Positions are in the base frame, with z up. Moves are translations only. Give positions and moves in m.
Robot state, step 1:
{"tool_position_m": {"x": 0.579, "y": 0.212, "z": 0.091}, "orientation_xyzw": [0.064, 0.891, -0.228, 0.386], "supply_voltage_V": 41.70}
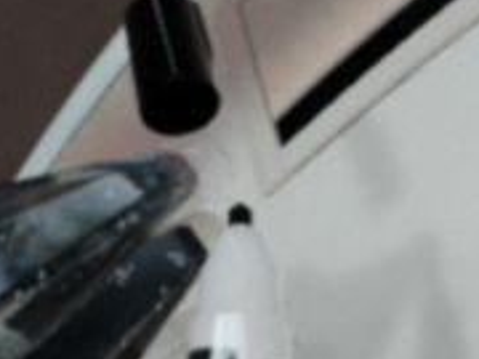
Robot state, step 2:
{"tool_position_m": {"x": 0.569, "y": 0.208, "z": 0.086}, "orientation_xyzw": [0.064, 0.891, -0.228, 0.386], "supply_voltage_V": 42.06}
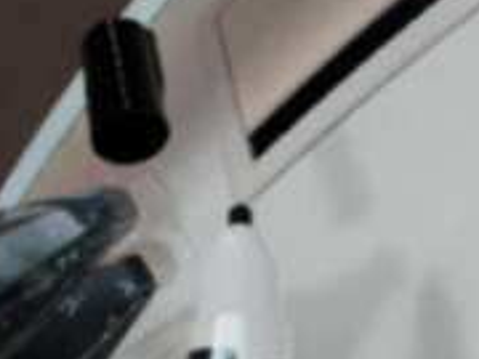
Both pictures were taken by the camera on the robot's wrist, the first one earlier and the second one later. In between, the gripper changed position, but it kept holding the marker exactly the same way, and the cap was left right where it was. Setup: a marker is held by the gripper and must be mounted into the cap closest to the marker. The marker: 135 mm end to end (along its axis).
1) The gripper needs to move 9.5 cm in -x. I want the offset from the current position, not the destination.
{"x": -0.095, "y": 0.000, "z": 0.000}
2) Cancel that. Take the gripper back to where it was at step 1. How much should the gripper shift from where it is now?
{"x": 0.010, "y": 0.004, "z": 0.005}
